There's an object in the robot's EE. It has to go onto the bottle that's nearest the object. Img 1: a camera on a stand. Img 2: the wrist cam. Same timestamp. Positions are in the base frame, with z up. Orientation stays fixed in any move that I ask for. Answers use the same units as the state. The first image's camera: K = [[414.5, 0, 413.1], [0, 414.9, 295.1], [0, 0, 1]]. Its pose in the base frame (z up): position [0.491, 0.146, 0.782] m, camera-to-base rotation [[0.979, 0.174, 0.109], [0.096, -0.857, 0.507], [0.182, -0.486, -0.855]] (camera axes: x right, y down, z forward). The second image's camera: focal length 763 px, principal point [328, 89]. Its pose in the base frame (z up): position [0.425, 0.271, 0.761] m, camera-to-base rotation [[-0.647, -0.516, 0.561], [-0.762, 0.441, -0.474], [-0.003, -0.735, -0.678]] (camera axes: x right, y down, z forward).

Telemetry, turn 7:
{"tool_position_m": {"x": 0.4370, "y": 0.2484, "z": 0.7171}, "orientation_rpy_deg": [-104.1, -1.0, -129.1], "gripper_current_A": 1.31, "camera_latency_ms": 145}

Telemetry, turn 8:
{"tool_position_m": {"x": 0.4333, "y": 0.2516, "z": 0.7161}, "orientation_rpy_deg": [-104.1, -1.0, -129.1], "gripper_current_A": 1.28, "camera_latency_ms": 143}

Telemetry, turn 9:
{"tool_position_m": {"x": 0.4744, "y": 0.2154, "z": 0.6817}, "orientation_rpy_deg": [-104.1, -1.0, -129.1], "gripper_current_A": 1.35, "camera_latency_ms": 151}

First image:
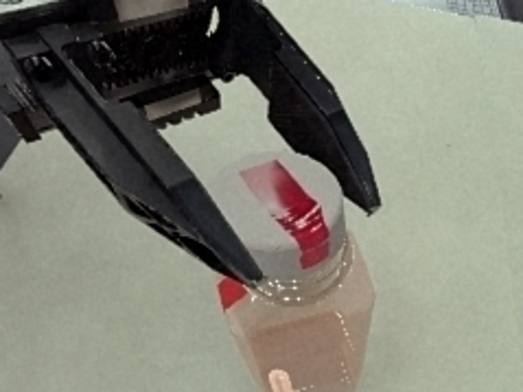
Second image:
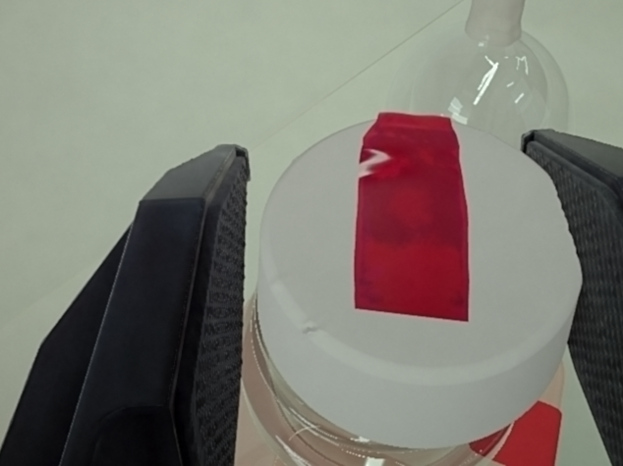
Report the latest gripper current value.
1.35 A
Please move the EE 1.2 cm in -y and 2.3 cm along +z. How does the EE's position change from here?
{"x": 0.0000, "y": -0.0120, "z": 0.0230}
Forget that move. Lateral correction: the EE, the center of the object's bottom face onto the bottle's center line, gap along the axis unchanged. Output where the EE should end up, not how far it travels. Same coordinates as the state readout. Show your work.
Now at {"x": 0.4744, "y": 0.2154, "z": 0.6817}
Move by {"x": 0.0026, "y": 0.0020, "z": 0.0000}
x: 0.4744 + 0.0026 = 0.4770
y: 0.2154 + 0.0020 = 0.2174
z: 0.6817 + 0.0000 = 0.6817
Answer: {"x": 0.4770, "y": 0.2174, "z": 0.6817}
